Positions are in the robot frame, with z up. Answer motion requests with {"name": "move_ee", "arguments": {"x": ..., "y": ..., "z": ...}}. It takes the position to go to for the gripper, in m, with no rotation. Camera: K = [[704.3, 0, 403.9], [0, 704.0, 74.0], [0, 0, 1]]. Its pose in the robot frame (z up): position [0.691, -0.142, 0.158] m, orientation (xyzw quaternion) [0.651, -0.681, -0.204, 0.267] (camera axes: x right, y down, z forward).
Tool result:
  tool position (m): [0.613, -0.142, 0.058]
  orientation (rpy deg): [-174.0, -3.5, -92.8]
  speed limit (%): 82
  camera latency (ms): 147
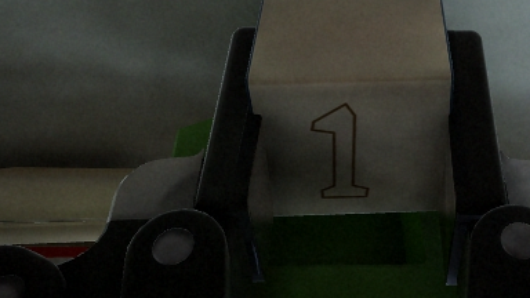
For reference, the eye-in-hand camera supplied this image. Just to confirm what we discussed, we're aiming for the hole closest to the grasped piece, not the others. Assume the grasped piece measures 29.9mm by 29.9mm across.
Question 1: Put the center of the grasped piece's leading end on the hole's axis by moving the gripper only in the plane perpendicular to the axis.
{"name": "move_ee", "arguments": {"x": 0.614, "y": -0.138, "z": 0.060}}
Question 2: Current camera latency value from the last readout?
147 ms
